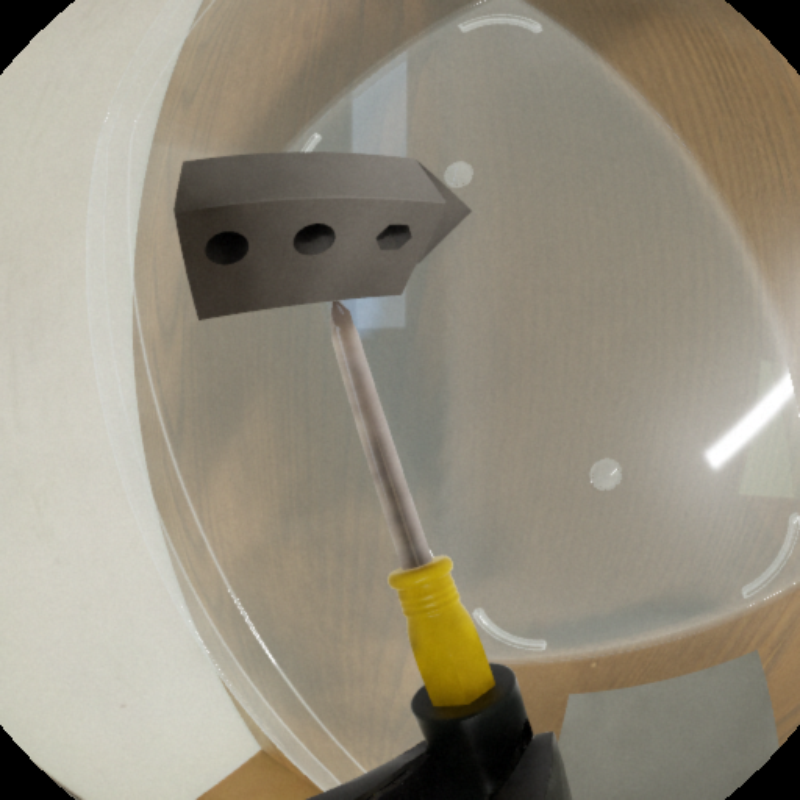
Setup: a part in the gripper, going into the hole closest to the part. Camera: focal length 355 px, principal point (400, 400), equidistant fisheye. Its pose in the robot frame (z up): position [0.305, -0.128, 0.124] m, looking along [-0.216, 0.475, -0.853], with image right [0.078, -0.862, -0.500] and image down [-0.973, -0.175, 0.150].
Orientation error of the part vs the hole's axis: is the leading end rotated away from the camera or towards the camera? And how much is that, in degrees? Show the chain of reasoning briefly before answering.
If it were straight, the part would be seen about 53° from end-on
It's seen about 54° from end-on
Its rear end leans 54 - 53 = 1° away from the camera, so its leading end points towards the camera
Final answer: Towards, 1 degree

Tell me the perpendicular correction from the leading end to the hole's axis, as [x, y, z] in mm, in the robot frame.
[0.7, -0.3, 1.4]

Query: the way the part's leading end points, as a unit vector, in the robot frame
[0.79, 0.57, -0.24]

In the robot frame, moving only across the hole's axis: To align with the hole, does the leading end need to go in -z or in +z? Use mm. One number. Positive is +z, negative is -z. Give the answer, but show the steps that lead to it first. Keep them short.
Move right ≈ -0.4 mm, along [0.35, -0.72, -0.60]
Move away from the camera ≈ -1.5 mm, along [-0.52, 0.38, -0.76]
z: -0.4 × -0.6 + -1.5 × -0.76 = 1.4 mm
Final answer: 1.4

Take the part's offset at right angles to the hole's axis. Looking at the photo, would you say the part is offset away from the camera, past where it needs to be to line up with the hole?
Yes

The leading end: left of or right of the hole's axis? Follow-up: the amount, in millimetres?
Right, 0.4 mm

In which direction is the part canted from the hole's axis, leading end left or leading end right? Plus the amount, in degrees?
Right, 1 degree

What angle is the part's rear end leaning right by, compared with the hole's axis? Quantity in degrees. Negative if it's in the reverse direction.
-1
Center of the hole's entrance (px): (314, 239)
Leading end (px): (335, 302)
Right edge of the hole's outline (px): (335, 233)
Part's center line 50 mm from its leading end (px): (421, 575)
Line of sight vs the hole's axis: 43 degrees
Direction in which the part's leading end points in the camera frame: [-0.31, -0.90, 0.31]
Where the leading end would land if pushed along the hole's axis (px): (317, 244)
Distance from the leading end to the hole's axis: 1.6 mm
